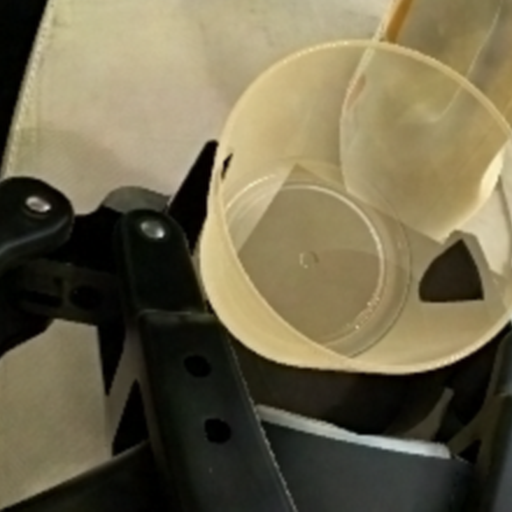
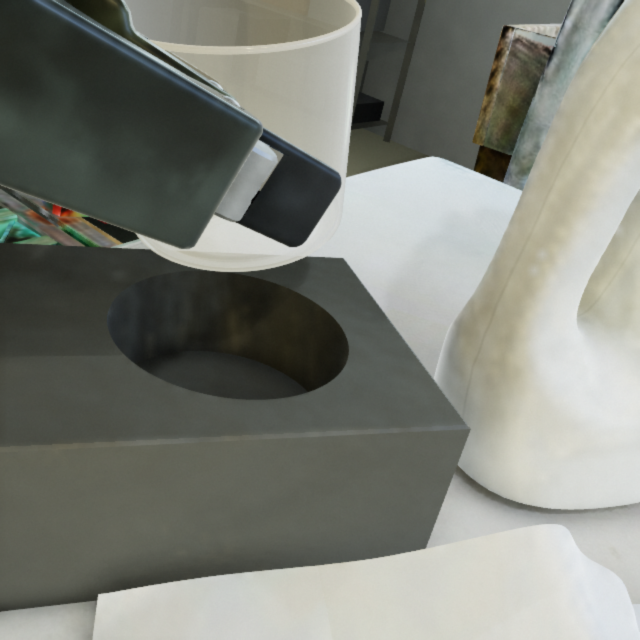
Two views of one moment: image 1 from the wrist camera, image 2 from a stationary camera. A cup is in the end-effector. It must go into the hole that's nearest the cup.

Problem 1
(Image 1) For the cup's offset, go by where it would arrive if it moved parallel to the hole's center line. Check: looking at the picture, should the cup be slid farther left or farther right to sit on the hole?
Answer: Farther right

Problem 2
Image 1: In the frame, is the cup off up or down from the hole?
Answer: up

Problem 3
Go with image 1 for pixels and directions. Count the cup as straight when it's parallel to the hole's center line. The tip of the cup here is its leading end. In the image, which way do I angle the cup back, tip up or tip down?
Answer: Tip down

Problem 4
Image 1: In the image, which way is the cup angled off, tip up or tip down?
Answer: Tip up

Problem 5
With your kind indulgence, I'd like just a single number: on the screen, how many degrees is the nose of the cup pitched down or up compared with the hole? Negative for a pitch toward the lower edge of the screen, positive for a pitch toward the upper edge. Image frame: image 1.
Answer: +13°

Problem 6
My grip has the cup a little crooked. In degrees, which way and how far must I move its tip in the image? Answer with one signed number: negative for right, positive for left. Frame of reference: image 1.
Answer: 2°

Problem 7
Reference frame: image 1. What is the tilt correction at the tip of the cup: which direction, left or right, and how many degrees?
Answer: Left, 2°

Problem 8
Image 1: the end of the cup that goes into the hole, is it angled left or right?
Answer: right
